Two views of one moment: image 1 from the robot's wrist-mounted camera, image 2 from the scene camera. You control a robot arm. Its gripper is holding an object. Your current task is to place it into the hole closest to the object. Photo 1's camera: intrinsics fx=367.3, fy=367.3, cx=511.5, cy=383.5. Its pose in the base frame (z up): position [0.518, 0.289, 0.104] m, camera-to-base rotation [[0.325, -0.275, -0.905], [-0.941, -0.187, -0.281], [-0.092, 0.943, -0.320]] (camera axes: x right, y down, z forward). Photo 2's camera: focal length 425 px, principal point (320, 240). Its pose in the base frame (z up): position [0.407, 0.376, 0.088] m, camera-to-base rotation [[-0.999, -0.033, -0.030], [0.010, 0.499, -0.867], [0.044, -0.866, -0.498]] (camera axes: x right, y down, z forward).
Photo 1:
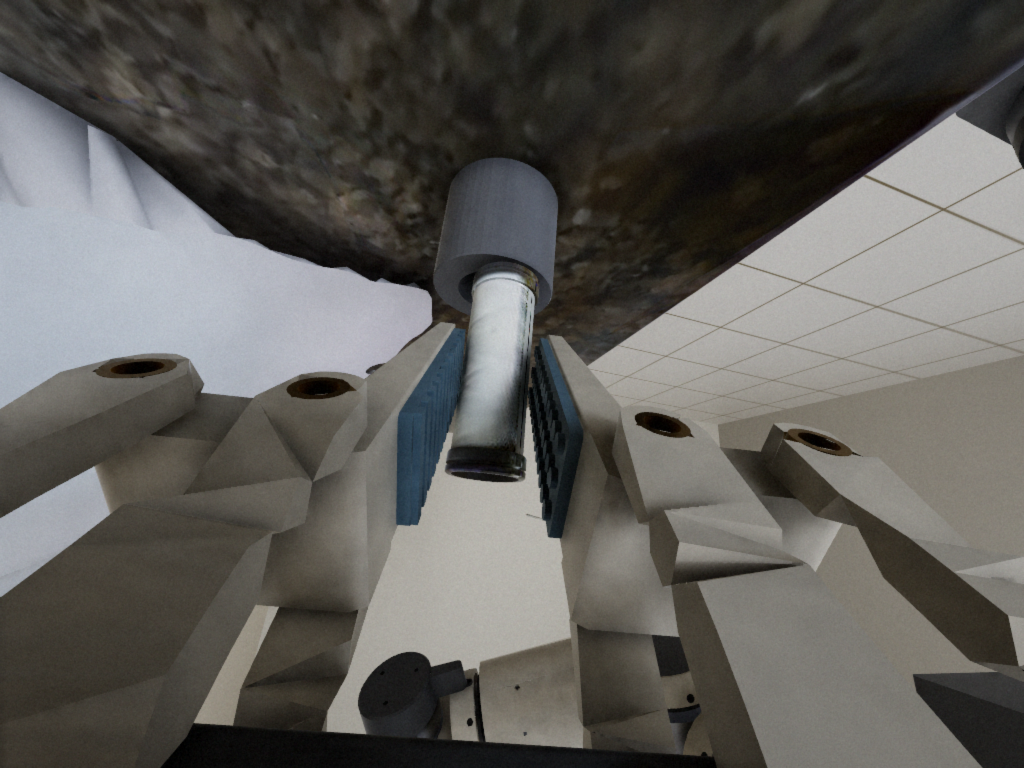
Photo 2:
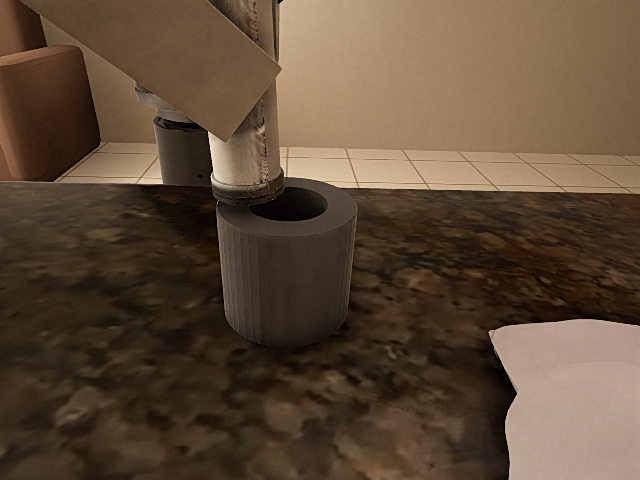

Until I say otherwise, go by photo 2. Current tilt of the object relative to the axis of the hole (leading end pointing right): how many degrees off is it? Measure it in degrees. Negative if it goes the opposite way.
2.9
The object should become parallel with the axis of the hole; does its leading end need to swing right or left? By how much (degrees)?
left, 2.9°
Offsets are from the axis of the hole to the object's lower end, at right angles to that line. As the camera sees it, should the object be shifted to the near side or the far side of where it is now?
the near side
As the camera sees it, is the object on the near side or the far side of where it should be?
the far side
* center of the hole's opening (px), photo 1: (492, 292)
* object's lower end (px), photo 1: (506, 282)
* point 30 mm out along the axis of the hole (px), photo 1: (482, 376)
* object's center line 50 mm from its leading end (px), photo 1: (489, 443)
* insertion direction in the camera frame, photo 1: [0.09, -0.94, 0.32]
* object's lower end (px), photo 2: (249, 191)
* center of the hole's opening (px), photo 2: (287, 202)
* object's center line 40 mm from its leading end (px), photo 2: (234, 35)
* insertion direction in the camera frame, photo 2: [-0.04, 0.87, 0.50]
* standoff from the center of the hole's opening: 2.4 mm
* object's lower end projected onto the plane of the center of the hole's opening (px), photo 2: (249, 198)
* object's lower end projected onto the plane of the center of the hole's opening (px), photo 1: (507, 276)
